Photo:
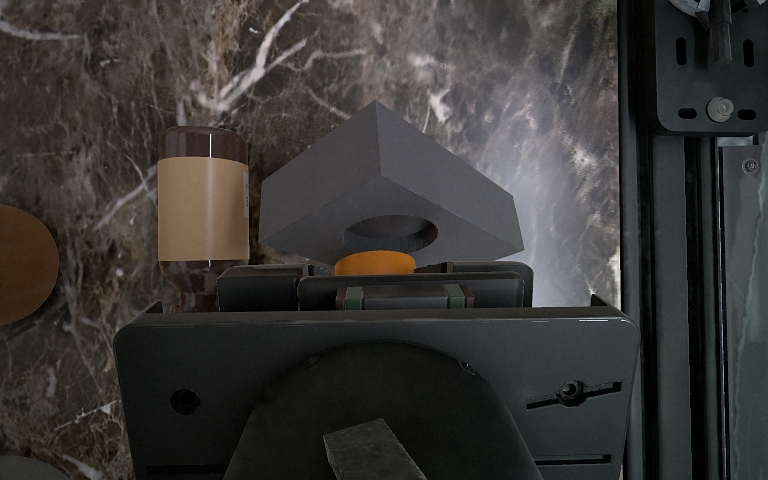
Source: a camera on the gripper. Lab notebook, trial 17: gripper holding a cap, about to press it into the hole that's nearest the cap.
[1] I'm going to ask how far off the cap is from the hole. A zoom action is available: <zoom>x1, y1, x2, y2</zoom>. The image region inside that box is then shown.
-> <zoom>290, 140, 480, 330</zoom>
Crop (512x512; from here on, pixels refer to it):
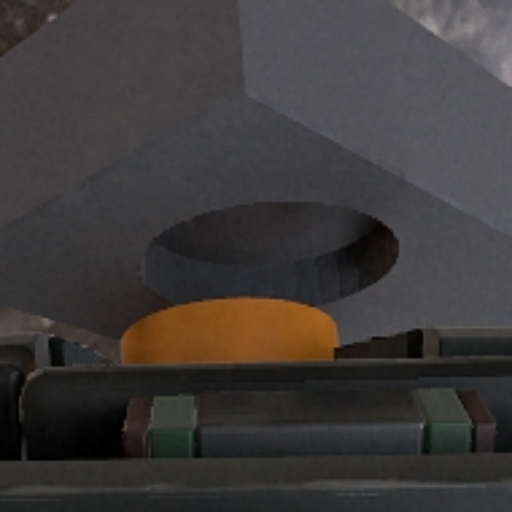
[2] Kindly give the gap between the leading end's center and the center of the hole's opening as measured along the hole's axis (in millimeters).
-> 5.0
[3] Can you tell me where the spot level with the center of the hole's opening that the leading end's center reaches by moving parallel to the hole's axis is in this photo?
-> [227, 309]
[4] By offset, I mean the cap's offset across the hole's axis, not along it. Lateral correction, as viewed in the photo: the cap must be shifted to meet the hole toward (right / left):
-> Right
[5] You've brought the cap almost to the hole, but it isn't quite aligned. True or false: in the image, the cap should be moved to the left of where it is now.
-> False
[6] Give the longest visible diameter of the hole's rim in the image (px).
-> 261
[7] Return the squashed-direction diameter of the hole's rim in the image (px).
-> 111
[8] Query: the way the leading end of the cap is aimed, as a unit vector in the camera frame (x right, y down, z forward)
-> [-0.07, -0.91, 0.40]
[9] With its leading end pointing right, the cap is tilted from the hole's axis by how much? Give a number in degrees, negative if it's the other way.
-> 0
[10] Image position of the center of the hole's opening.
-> [269, 263]
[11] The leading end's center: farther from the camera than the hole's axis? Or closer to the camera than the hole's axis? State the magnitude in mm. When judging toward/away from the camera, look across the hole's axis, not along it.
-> 15.8 mm farther
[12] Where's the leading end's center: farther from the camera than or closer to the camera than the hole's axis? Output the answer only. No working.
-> farther
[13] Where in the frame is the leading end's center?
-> [229, 339]
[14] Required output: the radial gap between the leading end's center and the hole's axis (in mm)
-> 17.2
